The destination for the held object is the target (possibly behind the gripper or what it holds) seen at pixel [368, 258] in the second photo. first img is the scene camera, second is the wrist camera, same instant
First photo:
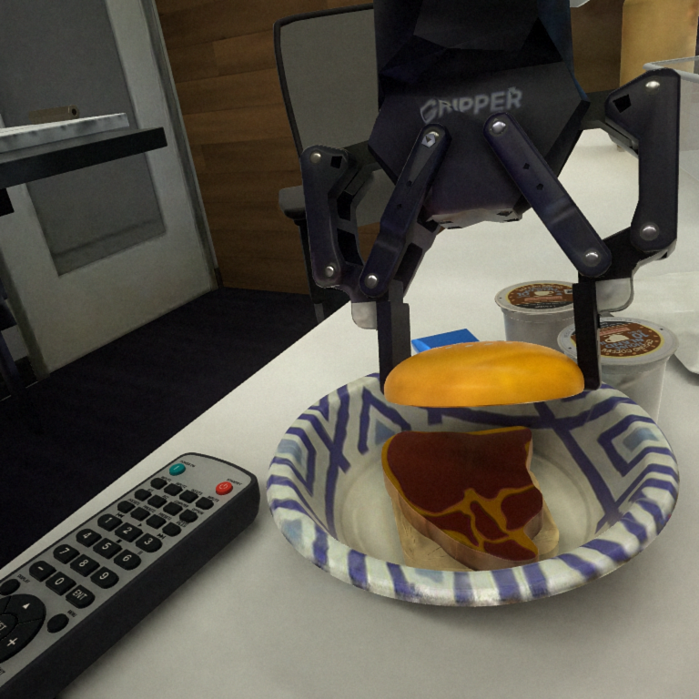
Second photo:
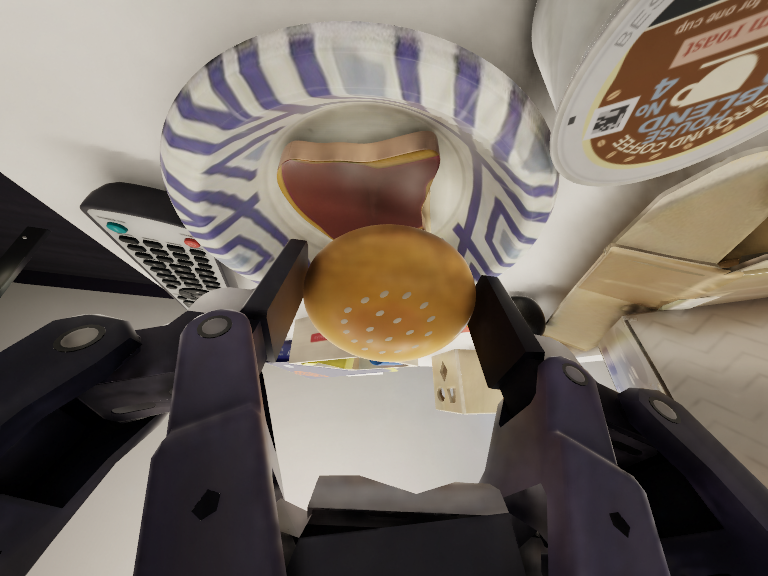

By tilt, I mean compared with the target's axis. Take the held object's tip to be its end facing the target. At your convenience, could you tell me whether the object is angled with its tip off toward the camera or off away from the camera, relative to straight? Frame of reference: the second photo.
Away
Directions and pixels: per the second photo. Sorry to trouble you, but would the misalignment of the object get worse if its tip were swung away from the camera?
Yes
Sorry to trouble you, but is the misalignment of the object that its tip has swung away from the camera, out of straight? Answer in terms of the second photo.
Yes
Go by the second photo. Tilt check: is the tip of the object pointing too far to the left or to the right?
right
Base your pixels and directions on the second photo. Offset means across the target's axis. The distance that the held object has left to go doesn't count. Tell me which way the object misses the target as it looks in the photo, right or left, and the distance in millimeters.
Right, 9.3 millimeters
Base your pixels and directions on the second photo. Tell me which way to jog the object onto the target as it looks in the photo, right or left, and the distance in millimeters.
Left, 9.3 millimeters
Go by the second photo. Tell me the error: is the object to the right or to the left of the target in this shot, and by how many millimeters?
To the right, 9.3 millimeters
